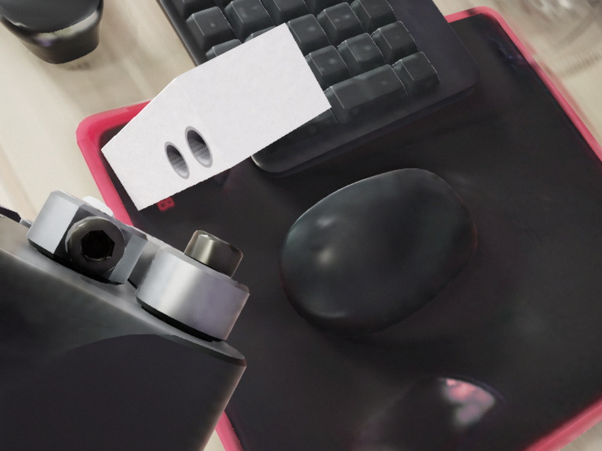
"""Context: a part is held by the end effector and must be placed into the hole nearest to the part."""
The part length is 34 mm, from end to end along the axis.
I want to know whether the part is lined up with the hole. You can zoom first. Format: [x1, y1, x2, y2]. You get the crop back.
[80, 100, 270, 290]
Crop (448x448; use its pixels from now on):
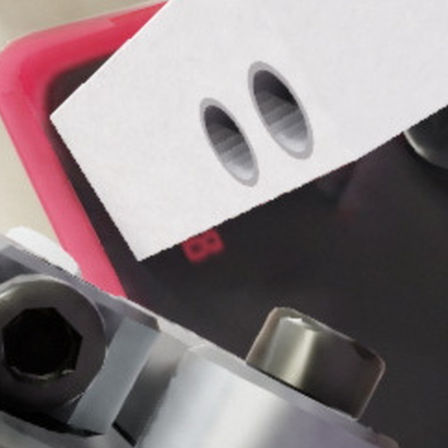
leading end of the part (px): [52, 247]
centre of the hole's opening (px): [280, 111]
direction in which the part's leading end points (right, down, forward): [0.44, -0.76, 0.48]
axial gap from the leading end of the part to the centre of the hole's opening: 32.9 mm
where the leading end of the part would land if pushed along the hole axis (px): [282, 116]
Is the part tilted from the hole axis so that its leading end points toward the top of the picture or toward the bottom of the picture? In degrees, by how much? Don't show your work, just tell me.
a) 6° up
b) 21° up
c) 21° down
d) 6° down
b
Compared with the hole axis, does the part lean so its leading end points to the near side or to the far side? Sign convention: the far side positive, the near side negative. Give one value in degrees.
8
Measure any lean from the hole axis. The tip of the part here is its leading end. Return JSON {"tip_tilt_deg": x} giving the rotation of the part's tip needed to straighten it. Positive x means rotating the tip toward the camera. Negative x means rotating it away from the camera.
{"tip_tilt_deg": 8}
